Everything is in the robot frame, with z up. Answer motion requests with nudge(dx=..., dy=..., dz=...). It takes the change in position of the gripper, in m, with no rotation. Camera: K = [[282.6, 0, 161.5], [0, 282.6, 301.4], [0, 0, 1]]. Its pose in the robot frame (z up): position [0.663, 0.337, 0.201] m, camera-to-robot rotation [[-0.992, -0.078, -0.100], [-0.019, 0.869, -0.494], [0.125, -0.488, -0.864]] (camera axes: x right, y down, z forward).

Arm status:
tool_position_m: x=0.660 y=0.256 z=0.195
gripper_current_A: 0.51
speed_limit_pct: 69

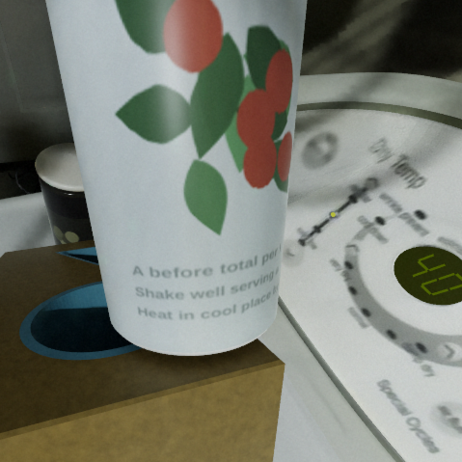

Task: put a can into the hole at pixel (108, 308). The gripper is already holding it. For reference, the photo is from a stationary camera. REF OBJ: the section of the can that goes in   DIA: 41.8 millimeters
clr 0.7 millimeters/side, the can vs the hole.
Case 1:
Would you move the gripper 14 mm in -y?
nudge(dx=0.000, dy=-0.014, dz=0.000)
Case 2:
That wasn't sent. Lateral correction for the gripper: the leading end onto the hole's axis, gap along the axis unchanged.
nudge(dx=0.022, dy=-0.006, dz=-0.010)
